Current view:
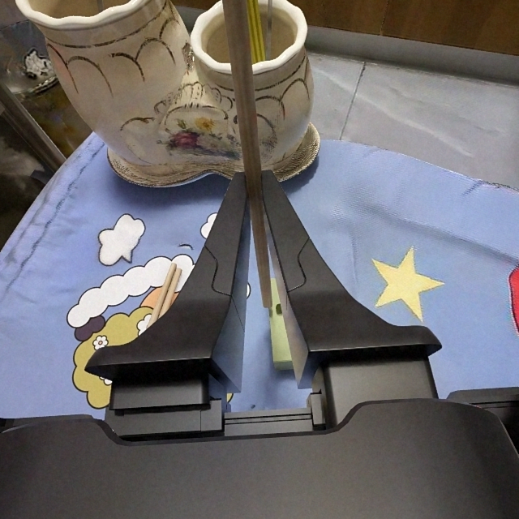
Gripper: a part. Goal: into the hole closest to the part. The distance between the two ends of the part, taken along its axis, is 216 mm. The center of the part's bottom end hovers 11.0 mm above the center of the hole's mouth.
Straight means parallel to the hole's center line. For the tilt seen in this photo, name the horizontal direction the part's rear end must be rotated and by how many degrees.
Left, 2°

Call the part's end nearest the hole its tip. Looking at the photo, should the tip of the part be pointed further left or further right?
It should be pointed further right.

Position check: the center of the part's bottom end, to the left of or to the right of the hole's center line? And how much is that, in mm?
left, 9.0 mm

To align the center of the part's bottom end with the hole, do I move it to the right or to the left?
right

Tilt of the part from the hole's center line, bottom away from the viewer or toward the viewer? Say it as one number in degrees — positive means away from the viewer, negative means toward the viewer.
-2

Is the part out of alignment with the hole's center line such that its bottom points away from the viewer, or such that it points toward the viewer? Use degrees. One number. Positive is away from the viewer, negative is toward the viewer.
-2

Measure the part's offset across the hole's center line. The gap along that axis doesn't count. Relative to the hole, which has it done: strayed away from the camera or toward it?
away

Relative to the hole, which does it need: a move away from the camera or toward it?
toward
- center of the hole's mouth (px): (282, 309)
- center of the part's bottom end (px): (267, 303)
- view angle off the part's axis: 21°
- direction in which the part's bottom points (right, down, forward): [0.06, 0.46, 0.89]
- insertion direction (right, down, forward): [0.08, 0.42, 0.90]
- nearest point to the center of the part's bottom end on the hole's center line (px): (281, 304)
